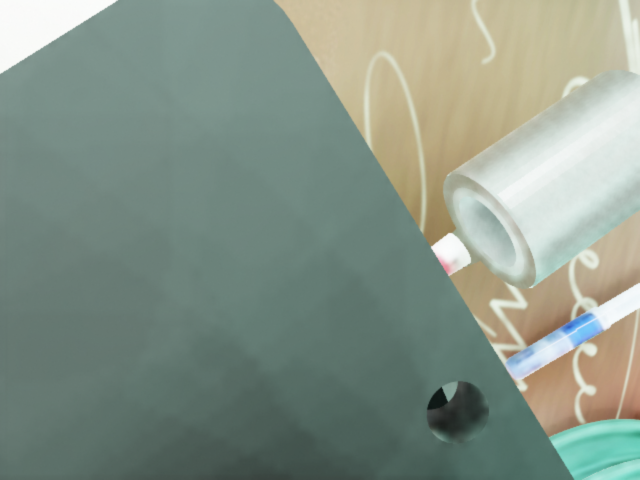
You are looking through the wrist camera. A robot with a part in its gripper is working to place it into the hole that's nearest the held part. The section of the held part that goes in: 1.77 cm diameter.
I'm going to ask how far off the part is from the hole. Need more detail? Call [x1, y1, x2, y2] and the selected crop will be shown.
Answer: [430, 160, 560, 290]
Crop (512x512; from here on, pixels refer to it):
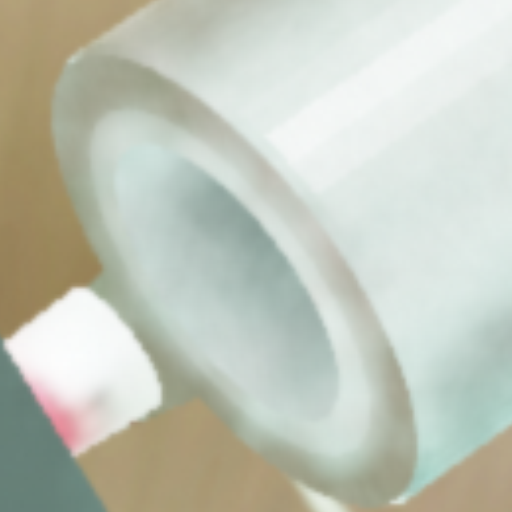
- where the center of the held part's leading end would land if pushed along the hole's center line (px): [195, 292]
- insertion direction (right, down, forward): [0.82, -0.54, 0.16]
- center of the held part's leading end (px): [116, 347]
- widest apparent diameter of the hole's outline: 335 px
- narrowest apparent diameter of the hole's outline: 126 px
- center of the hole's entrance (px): [223, 283]
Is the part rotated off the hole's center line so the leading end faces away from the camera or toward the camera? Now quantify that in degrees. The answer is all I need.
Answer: 3 deg toward
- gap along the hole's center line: 5.9 mm
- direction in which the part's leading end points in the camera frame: [0.83, -0.55, 0.11]
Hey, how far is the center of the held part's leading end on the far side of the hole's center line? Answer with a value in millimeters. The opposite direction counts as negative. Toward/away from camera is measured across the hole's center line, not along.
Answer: 4.3
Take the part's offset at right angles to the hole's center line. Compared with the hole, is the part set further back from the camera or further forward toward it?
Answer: Further back
